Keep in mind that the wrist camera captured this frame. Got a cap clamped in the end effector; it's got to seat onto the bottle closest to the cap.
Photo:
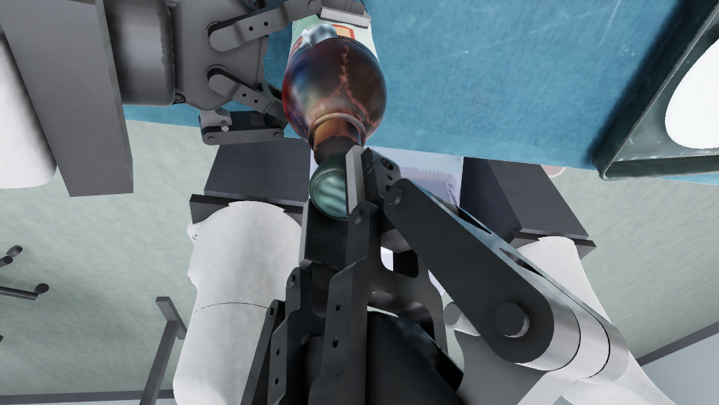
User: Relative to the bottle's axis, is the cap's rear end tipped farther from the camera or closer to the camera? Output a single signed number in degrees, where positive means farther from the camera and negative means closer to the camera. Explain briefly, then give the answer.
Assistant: Leading end at (347,178)
10 mm back along its center line: (341,189)
If it were straight, that would be at (348,193)
The difference has a component of 3.3 px closer to the camera
At about 1.55 px/mm, that's 3.3 / 1.55 = 2.1 mm
Its rear end leans asin(2.1 / 10) = 12° that way, so its leading end points farther from the camera
So: -12
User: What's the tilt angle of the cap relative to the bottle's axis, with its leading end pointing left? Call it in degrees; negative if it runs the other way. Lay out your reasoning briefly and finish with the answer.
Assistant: Leading end at (347,178)
10 mm back along its center line: (341,189)
If it were straight, that would be at (348,193)
The difference has a component of 6.0 px left
At about 2.19 px/mm, that's 6.0 / 2.19 = 2.7 mm
Its rear end leans asin(2.7 / 10) = 16° that way, so its leading end points right
So: -16
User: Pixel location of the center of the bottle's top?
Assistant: (337,154)
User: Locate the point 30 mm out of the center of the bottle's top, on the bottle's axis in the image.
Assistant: (339,196)
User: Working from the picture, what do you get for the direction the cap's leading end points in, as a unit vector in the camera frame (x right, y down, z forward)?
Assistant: [0.21, -0.55, 0.81]
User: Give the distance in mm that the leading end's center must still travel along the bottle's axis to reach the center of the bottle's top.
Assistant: 19.1 mm
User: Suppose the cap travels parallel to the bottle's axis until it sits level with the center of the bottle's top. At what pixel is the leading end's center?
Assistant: (345,153)
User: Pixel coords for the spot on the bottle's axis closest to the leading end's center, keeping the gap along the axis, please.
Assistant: (339,179)
